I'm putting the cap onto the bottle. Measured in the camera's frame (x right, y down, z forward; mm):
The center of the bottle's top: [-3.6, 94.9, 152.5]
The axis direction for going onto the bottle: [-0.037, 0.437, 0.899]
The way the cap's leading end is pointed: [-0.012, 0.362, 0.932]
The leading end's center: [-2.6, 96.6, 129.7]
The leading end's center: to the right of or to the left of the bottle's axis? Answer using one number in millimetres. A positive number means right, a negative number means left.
0
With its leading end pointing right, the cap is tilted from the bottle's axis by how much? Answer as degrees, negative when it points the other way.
1
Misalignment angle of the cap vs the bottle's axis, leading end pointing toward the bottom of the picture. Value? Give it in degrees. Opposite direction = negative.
-5
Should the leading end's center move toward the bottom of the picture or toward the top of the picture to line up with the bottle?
up
